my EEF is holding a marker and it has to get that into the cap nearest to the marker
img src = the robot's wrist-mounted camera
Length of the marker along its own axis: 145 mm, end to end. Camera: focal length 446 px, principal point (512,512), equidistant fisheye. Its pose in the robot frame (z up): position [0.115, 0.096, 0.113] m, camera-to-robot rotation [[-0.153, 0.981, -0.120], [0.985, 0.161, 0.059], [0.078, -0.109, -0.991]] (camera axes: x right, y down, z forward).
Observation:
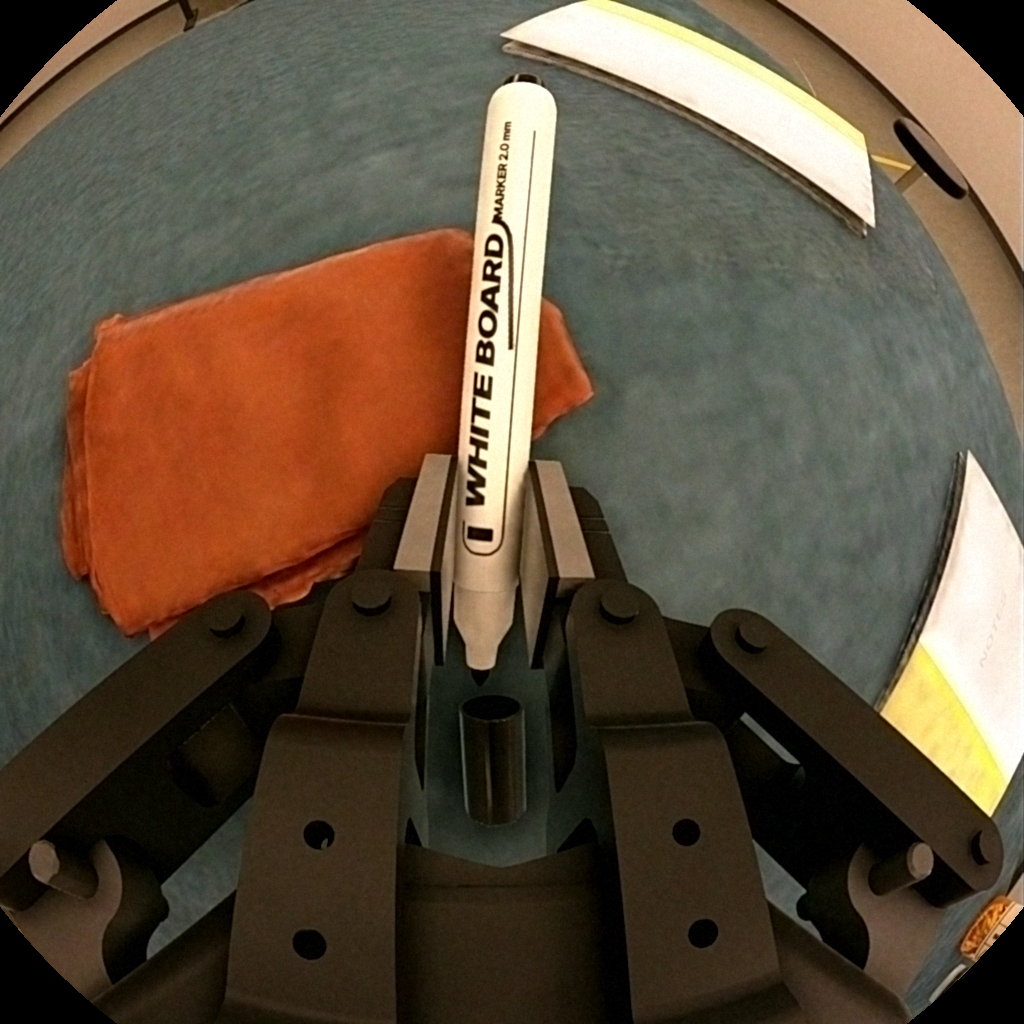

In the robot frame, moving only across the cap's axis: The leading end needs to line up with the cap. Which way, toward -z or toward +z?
+z
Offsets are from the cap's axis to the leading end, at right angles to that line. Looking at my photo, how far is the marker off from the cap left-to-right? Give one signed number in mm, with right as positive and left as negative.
-2.5 mm
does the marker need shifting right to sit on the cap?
yes
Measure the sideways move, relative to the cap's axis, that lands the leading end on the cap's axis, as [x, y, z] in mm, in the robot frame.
[-0.2, 2.5, 2.2]
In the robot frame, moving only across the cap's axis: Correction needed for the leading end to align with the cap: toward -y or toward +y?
+y
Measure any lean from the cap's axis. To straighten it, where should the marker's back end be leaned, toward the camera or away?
It should be leaned away from the camera.
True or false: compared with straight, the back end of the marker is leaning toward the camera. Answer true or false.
true
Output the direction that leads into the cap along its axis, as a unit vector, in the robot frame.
[0.98, 0.18, -0.12]
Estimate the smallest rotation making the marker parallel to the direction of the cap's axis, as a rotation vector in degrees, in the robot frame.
[2, -10, 4]
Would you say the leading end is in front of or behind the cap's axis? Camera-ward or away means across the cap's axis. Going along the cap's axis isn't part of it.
behind
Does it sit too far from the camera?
Yes.
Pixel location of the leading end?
(479,684)
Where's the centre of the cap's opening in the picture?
(491,706)
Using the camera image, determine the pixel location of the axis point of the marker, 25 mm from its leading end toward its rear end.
(485,585)
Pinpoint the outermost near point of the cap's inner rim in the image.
(492,719)
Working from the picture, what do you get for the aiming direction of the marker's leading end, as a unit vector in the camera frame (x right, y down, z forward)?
[-0.07, 0.98, 0.19]
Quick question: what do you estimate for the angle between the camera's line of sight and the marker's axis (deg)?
57 degrees
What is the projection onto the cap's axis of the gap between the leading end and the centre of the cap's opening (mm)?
5.1 mm
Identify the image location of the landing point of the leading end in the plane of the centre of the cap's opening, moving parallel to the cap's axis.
(480,703)
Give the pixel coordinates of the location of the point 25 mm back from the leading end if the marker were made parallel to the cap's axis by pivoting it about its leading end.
(476,580)
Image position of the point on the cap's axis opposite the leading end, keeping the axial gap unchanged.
(490,687)
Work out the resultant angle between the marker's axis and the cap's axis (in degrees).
11 degrees
